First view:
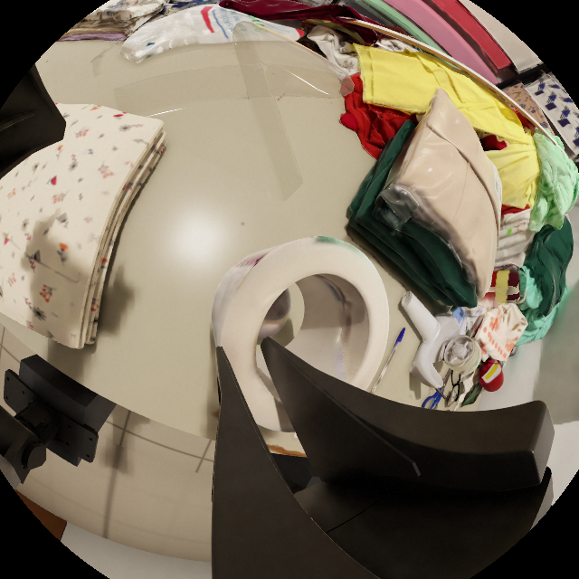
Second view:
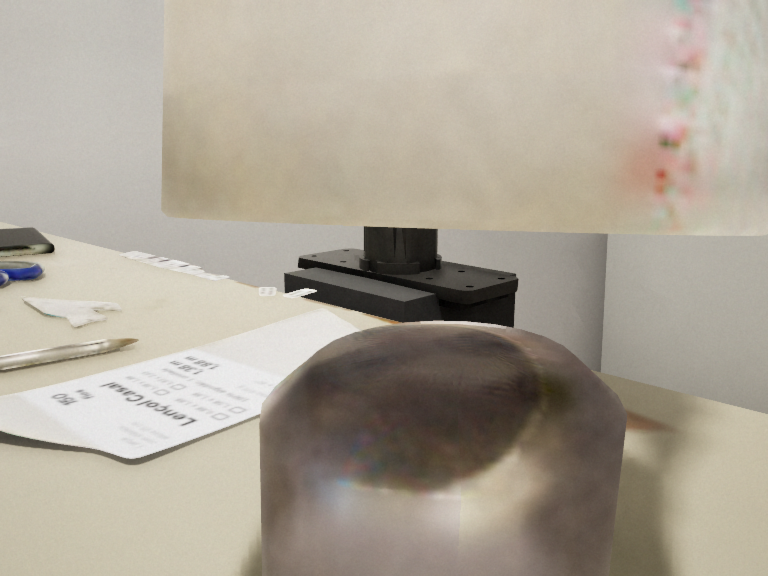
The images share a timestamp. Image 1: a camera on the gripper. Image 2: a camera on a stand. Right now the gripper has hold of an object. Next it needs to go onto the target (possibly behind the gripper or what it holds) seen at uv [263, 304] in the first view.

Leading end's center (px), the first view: (269, 313)
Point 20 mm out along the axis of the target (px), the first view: (268, 304)
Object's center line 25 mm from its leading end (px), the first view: (278, 319)
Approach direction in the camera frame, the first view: [-0.37, 0.03, 0.93]
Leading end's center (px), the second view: (461, 224)
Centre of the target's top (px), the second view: (448, 345)
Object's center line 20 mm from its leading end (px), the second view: (466, 124)
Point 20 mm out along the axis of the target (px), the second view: (450, 246)
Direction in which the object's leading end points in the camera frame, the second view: [-0.03, 0.99, 0.10]
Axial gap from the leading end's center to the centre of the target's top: 23.4 mm
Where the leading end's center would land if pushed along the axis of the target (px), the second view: (458, 333)
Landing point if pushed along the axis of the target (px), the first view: (263, 312)
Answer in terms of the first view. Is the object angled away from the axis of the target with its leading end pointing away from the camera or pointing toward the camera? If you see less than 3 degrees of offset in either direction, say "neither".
neither
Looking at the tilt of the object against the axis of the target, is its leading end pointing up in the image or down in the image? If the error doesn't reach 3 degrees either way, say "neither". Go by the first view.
Up
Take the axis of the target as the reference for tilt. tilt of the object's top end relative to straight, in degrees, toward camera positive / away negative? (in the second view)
-7°
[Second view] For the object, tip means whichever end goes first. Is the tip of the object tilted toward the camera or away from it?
toward
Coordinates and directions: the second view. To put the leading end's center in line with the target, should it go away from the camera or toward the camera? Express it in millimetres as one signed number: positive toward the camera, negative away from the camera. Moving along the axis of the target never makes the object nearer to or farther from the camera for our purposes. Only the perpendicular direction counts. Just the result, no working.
8.3
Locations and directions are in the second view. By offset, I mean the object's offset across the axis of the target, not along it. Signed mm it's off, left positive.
-2.1 mm
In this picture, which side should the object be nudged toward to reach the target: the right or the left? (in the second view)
It should be nudged toward the left.
